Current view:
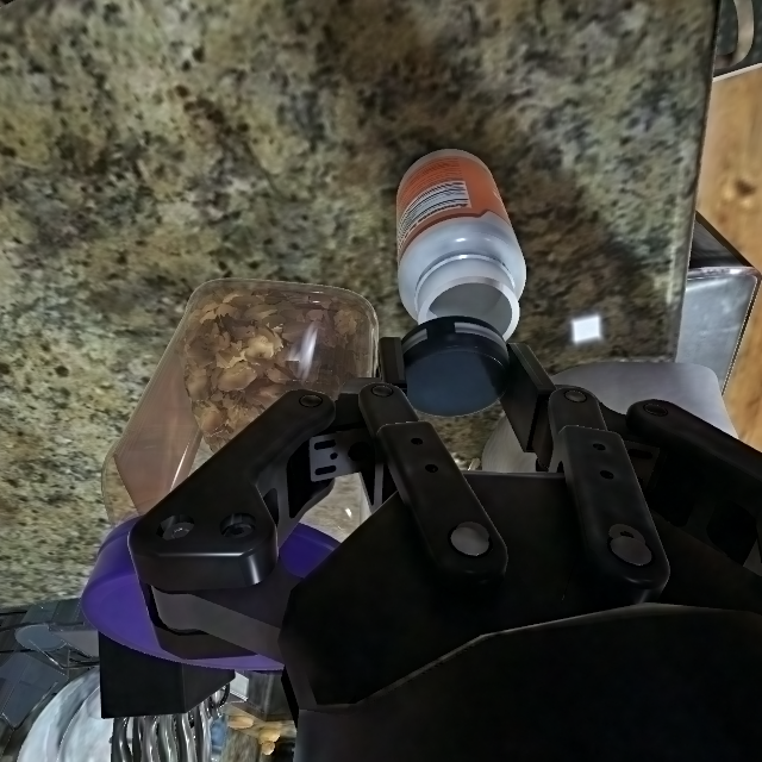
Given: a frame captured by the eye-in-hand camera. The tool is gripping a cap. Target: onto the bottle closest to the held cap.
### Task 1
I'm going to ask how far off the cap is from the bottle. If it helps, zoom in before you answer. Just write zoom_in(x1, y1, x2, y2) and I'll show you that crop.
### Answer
zoom_in(320, 190, 580, 450)
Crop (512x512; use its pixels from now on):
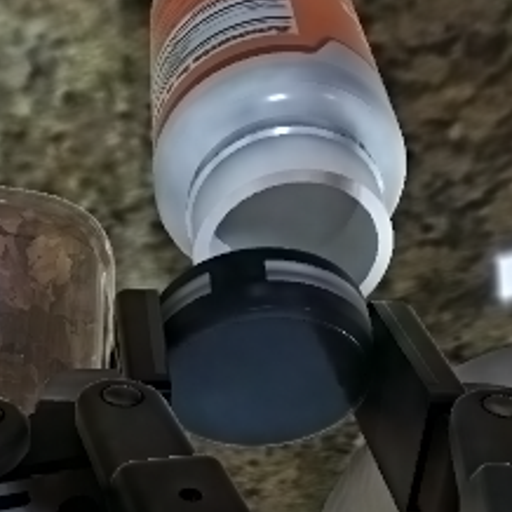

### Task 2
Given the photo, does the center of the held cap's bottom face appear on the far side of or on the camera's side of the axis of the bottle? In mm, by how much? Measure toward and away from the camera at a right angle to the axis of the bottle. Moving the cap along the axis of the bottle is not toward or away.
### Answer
far side, 5.1 mm

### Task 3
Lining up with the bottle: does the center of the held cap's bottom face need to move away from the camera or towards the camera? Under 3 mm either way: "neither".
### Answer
towards

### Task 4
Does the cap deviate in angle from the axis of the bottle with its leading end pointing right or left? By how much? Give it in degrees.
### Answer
right, 1°

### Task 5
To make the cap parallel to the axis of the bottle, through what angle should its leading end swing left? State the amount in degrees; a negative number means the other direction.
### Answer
+1

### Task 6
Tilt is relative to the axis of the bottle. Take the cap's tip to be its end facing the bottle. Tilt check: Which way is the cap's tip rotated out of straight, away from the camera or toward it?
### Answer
The tip is rotated 7° toward the camera.

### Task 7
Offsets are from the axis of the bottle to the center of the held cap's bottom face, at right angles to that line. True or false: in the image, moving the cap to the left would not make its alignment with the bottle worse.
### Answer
False

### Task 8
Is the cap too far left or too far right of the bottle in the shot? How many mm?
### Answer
Left, 8.4 mm
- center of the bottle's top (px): [292, 254]
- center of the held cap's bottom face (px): [256, 325]
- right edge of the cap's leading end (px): [366, 307]
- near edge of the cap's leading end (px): [241, 247]
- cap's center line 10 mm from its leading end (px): [261, 367]
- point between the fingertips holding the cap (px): [255, 341]
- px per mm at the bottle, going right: 5.6
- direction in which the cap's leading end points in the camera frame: [0.00, -0.77, 0.64]
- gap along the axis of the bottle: 11.9 mm
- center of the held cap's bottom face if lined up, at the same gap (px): [300, 295]
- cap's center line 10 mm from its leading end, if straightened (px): [261, 363]
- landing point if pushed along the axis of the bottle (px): [250, 283]
